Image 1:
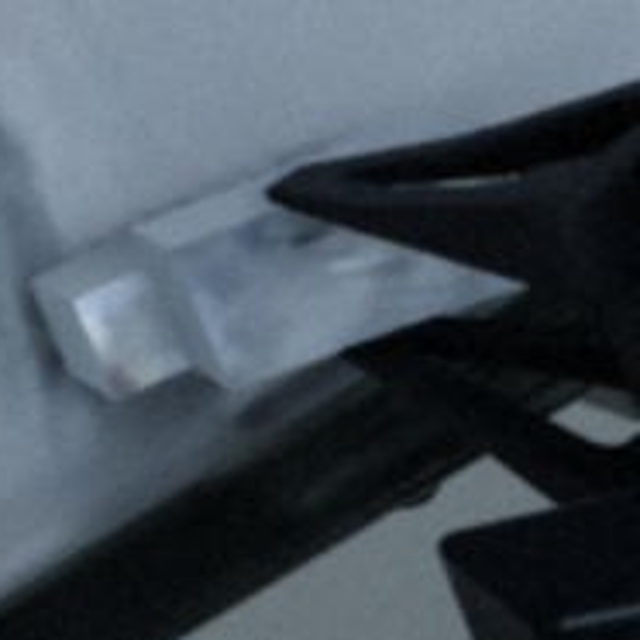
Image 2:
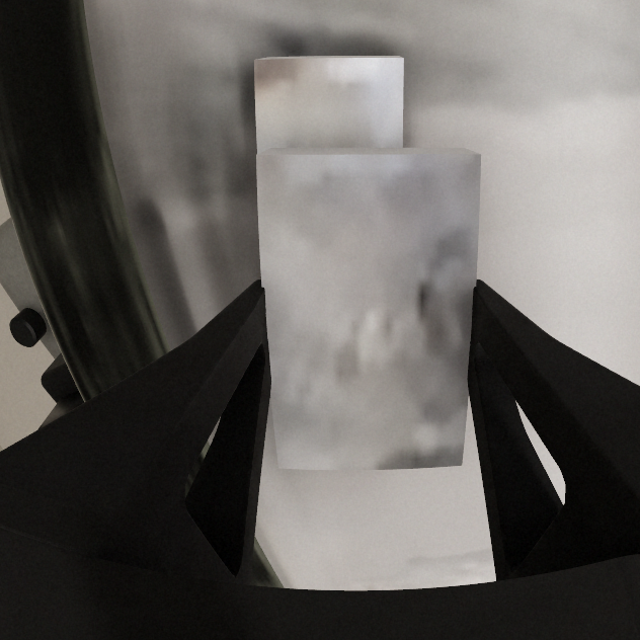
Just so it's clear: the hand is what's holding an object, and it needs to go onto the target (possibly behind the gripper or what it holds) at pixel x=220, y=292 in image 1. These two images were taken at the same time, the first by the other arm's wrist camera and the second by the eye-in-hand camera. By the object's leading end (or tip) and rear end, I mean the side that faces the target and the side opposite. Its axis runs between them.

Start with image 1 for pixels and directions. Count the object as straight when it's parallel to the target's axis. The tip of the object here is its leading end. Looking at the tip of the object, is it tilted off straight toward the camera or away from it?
Away
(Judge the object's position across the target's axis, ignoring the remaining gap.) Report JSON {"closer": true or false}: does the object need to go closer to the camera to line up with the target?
{"closer": true}
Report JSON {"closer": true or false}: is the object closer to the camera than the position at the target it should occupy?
{"closer": false}
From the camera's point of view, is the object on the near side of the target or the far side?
The far side.
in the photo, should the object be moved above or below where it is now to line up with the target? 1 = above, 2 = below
2
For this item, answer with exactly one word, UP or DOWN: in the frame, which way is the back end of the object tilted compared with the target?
DOWN
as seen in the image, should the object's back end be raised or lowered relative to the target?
it should be raised.
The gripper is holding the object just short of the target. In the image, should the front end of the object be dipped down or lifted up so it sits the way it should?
down
